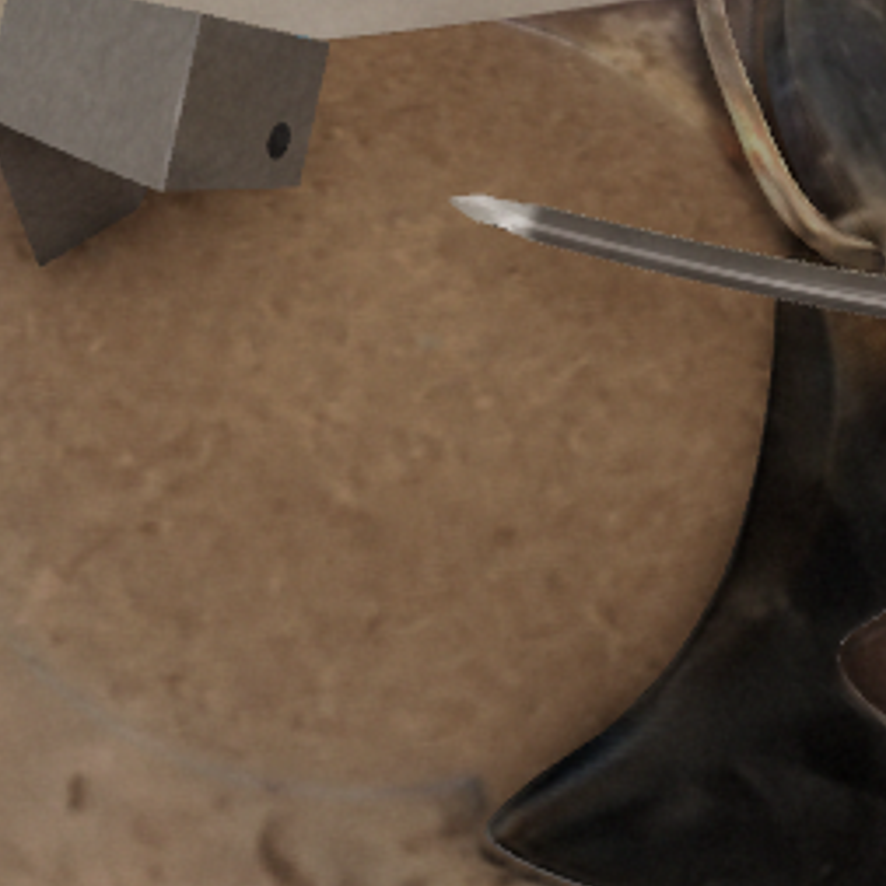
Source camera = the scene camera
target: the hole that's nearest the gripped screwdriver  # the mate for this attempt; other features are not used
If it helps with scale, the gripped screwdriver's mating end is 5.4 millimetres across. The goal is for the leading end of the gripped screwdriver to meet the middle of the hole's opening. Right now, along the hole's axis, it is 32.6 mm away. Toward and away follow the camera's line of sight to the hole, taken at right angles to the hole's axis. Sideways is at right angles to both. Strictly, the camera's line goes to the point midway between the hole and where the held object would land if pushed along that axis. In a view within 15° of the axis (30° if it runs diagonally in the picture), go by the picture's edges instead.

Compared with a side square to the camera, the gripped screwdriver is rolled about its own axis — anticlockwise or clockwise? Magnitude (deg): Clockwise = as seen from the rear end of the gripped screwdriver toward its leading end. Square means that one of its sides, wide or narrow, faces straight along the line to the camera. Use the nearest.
Hard to tell from this view: somewhere between 30° clockwise and 15° anticlockwise. I'd look again from closer, or from another side.
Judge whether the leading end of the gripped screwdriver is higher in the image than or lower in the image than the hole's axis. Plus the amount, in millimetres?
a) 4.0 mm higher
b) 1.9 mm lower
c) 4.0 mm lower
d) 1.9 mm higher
b
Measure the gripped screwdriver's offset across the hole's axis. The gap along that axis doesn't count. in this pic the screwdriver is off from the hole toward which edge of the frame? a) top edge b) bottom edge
b
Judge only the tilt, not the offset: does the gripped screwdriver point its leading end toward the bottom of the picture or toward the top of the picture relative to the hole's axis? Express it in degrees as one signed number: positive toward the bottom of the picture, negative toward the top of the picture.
-1
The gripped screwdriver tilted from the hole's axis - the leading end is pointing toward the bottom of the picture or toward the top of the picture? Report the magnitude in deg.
Up, 1°
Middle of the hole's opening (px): [279, 141]
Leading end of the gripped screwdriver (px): [451, 200]
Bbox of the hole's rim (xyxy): [267, 122, 290, 159]
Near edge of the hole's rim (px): [268, 137]
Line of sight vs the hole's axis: 57°
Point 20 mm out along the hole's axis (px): [381, 169]
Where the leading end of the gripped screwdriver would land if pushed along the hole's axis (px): [278, 152]
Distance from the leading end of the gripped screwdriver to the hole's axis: 2.0 mm
